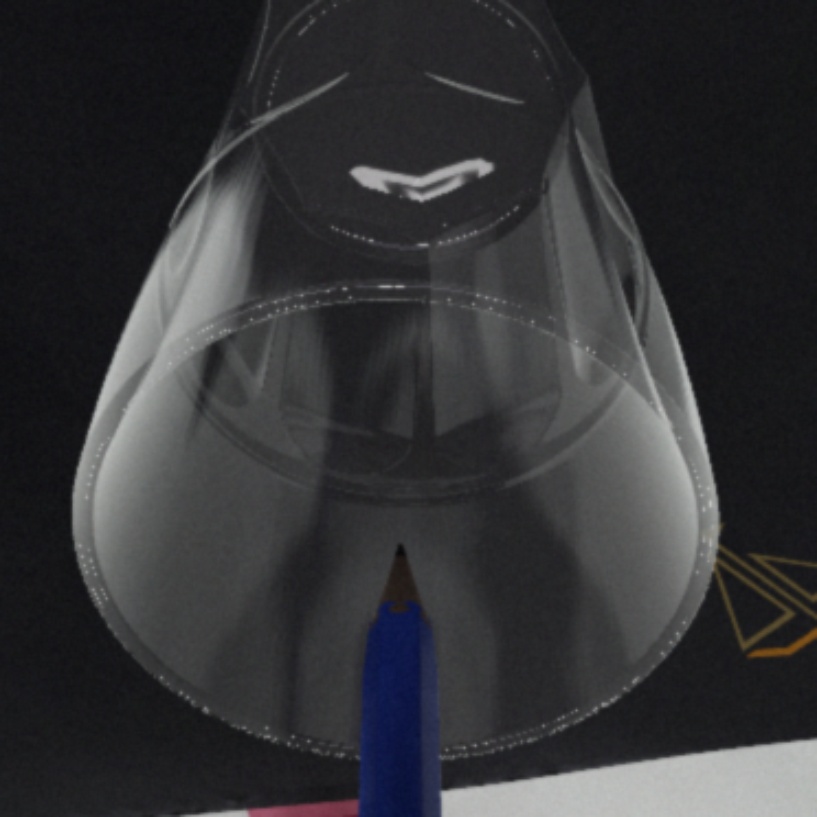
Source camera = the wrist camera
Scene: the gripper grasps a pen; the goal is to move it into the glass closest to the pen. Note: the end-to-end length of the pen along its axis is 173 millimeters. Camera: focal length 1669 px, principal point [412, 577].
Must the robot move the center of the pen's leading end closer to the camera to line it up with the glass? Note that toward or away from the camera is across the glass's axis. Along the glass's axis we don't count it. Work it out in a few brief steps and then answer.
Leading end at [400, 544], glass at [394, 556]
Gap along the axis ≈ 4.2 mm
Pushed straight in, it lands at [401, 520]
Its miss has a component of 35.3 px closer to the camera
Scale that way ≈ 6.18 px/mm
Offset = 35.3 / 6.18 = 5.7 mm
Answer: No

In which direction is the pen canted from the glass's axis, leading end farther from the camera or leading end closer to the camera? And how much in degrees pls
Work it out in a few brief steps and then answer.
If it were straight, the pen would be seen about 42° from end-on
It's seen about 36° from end-on
Its back end leans 42 - 36 = 6° closer to the camera, so its leading end points farther from the camera
Answer: Farther, 6 degrees

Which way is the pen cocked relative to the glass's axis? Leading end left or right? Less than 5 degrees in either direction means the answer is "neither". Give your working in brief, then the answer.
Leading end at [400, 544]
30 mm back along its center line: [400, 715]
If it were straight, that would be at [394, 739]
The difference has a component of 5.1 px right
At about 9.68 px/mm, that's 5.1 / 9.68 = 0.5 mm
Its back end leans asin(0.5 / 30) = 1° that way, so its leading end points left
Answer: neither
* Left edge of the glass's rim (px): [91, 545]
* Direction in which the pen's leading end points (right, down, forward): [0.00, -0.60, 0.80]
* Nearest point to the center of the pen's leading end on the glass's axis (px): [394, 579]
